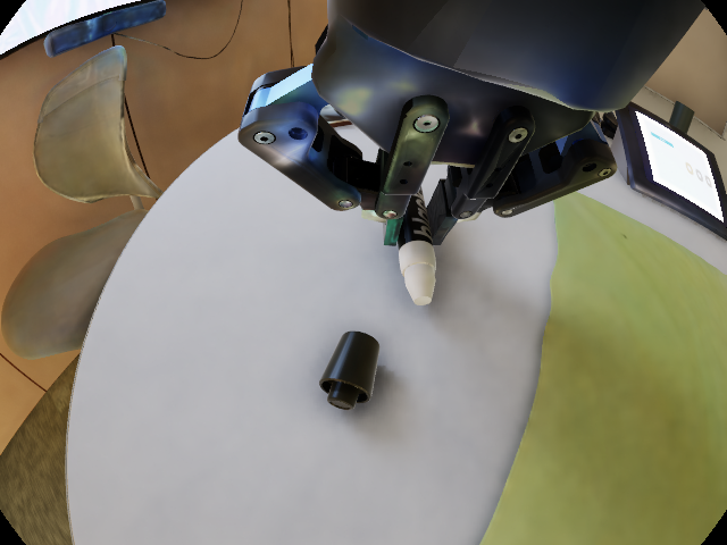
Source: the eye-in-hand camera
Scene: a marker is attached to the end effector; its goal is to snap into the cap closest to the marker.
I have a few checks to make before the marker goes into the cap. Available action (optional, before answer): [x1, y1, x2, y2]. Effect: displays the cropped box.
[270, 180, 490, 400]
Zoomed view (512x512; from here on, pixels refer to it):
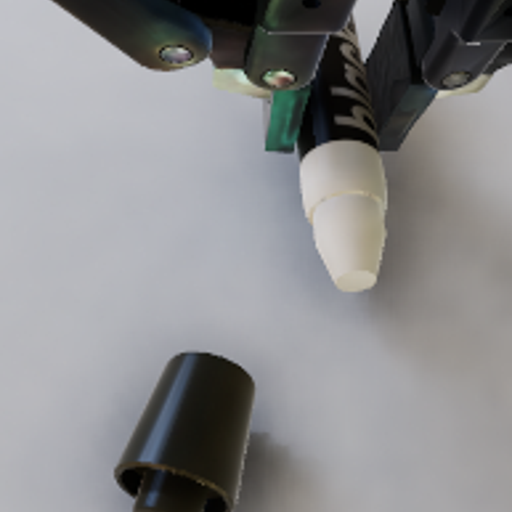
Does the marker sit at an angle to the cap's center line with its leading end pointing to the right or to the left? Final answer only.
right
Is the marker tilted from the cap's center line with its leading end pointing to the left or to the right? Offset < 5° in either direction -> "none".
right
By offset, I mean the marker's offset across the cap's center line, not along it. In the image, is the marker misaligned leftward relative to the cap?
No
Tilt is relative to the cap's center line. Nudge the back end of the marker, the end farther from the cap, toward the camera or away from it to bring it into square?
Away from it
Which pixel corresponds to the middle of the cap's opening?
[210, 378]
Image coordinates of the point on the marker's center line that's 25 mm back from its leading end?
[342, 180]
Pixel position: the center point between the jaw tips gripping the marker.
[327, 112]
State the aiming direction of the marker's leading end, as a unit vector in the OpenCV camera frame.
[0.00, 0.81, -0.58]
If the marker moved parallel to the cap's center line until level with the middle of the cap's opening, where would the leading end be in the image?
[333, 404]
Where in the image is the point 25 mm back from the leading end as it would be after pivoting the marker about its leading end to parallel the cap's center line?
[369, 195]
